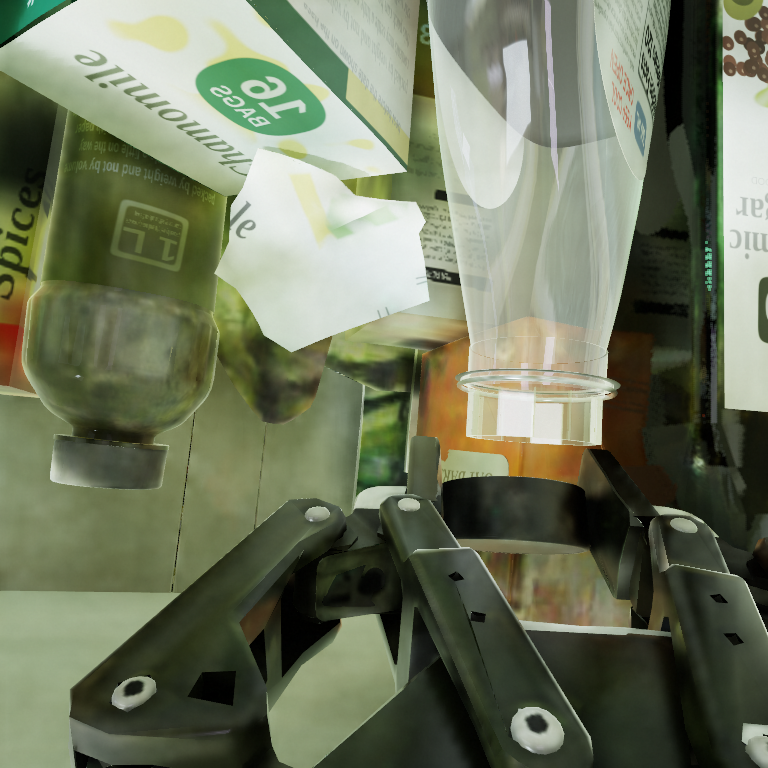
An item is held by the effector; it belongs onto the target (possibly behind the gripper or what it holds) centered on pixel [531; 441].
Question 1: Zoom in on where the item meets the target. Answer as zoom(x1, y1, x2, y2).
zoom(400, 370, 660, 630)
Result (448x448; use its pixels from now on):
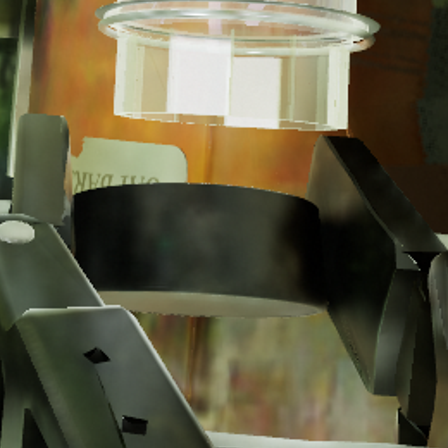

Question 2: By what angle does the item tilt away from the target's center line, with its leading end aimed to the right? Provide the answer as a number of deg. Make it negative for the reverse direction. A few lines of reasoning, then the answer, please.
Leading end at [189, 205]
10 mm back along its center line: [190, 270]
If it were straight, that would be at [185, 270]
The difference has a component of 5.1 px to the right
At about 6.69 px/mm, that's 5.1 / 6.69 = 0.8 mm
Its tail end leans asin(0.8 / 10) = 5° that way, so its leading end points to the left
So: -5

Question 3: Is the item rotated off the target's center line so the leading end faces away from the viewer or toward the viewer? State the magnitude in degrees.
Away, 11 degrees

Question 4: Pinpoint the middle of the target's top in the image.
[226, 122]

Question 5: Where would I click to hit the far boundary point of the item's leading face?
[191, 224]

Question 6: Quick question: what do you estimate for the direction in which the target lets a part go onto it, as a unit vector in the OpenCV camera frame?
[0.09, -0.99, 0.13]

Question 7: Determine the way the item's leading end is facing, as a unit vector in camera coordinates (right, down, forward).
[0.05, -0.94, 0.33]

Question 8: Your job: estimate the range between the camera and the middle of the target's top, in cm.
15.7 cm

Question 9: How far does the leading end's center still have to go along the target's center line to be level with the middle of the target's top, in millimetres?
12.8 mm

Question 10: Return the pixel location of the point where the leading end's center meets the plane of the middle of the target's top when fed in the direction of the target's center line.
[194, 123]

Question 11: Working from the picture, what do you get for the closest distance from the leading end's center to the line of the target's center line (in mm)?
9.9 mm
